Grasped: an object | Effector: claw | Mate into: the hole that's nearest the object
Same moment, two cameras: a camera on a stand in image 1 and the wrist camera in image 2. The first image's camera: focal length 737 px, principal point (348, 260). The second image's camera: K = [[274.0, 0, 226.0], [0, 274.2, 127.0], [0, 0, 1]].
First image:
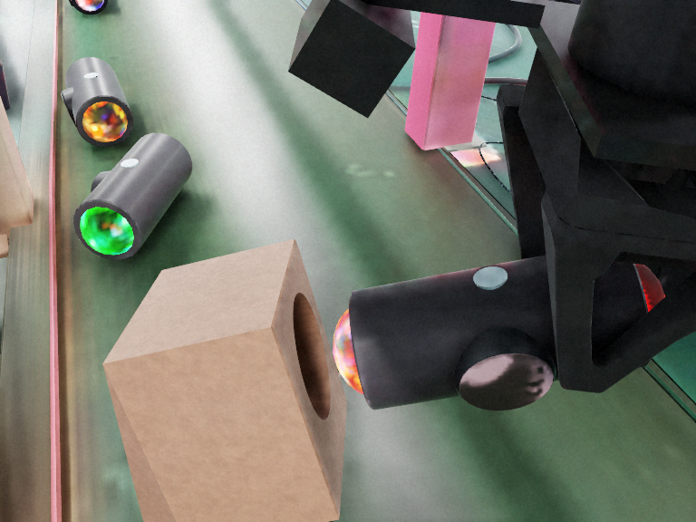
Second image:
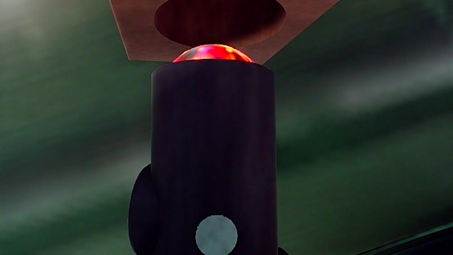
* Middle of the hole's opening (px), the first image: (312, 355)
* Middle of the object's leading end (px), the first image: (334, 354)
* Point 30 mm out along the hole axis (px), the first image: (390, 338)
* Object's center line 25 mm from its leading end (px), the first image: (401, 343)
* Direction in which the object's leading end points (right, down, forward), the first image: [-0.97, 0.19, 0.15]
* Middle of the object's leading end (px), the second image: (213, 48)
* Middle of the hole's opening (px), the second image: (220, 25)
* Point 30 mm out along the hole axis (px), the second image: (223, 105)
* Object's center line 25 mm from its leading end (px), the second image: (214, 115)
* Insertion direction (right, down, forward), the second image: [-0.03, -1.00, 0.08]
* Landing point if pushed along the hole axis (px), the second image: (213, 25)
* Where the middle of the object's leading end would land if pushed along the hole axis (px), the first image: (312, 359)

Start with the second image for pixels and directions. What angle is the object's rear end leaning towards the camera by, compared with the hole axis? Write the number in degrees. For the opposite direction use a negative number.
-1

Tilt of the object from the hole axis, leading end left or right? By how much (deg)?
1° right

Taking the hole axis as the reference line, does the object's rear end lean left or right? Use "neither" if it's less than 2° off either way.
neither

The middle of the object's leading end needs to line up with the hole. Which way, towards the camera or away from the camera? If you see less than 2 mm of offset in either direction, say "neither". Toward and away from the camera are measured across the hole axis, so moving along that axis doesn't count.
neither
